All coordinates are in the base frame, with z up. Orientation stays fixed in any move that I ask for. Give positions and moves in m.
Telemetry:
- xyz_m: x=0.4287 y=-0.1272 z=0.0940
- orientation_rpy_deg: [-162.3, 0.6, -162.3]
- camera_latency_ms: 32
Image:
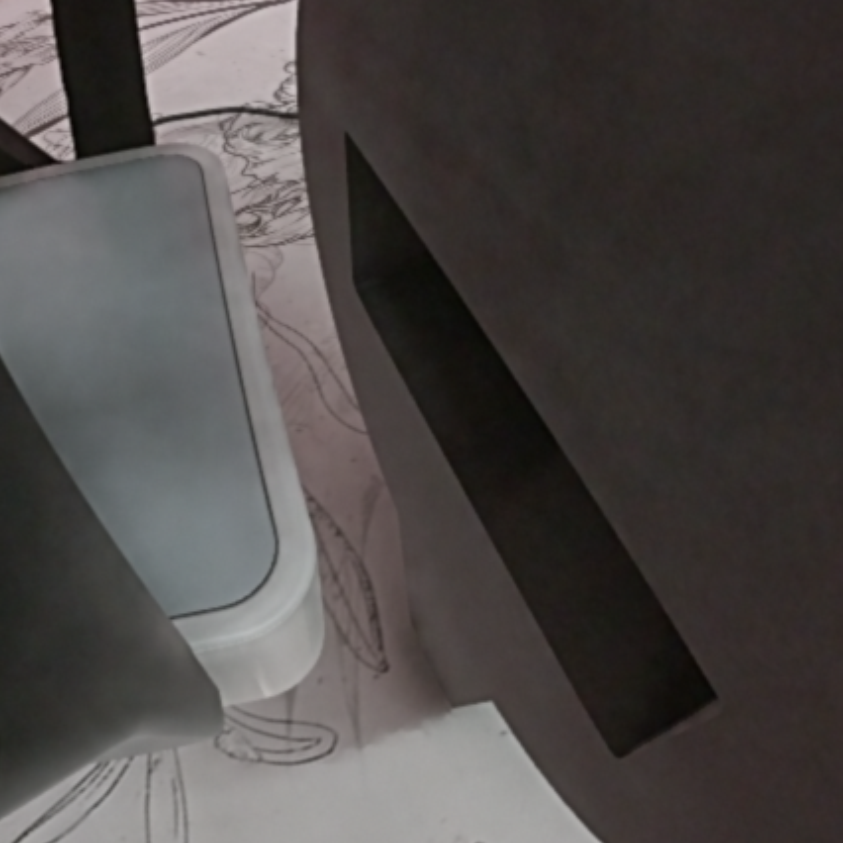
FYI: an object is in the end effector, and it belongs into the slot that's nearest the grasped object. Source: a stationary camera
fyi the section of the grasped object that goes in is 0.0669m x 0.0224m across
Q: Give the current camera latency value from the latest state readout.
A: 32 ms
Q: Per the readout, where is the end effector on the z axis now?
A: 0.0940
